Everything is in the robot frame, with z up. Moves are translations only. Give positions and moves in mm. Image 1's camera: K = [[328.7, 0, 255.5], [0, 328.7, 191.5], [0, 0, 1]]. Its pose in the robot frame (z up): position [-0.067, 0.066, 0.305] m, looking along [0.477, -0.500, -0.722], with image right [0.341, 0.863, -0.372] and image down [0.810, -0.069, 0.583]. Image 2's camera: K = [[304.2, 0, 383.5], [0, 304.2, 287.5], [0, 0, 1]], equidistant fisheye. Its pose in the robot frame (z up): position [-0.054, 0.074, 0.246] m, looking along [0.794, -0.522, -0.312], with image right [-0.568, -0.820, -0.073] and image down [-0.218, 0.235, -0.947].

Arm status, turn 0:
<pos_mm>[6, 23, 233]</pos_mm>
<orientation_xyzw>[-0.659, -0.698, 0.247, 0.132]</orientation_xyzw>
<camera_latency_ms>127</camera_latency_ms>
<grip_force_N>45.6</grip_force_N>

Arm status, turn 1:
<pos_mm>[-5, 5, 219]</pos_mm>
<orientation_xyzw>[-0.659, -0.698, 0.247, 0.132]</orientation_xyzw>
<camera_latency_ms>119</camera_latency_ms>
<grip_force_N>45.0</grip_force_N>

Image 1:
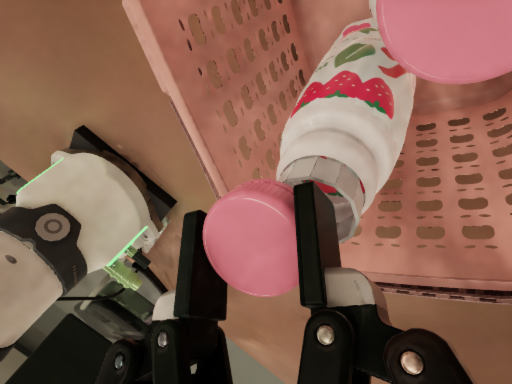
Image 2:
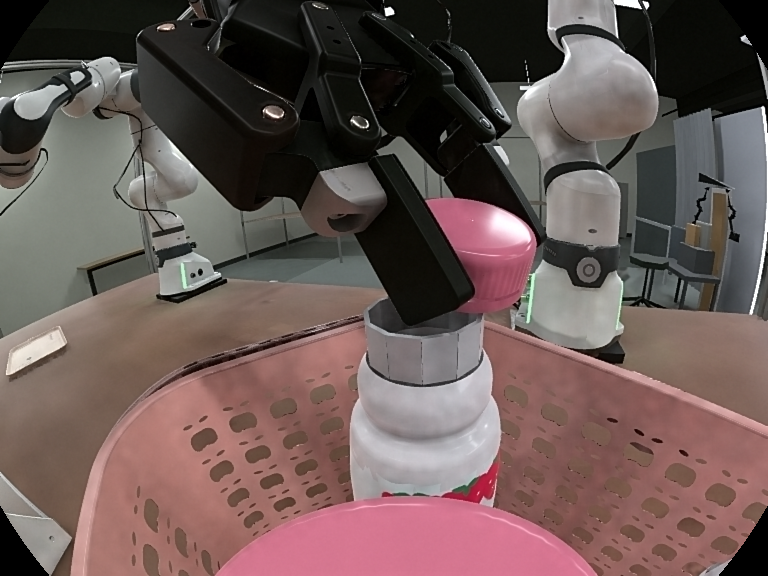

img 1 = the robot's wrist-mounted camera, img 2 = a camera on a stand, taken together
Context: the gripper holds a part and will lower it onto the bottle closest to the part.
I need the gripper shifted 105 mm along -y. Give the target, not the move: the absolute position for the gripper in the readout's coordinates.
[-5, -100, 219]

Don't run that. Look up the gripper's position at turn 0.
[6, 23, 233]

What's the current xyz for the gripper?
[-5, 5, 219]

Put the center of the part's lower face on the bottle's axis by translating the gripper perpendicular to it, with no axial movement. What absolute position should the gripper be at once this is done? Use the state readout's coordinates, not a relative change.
[-5, 20, 219]
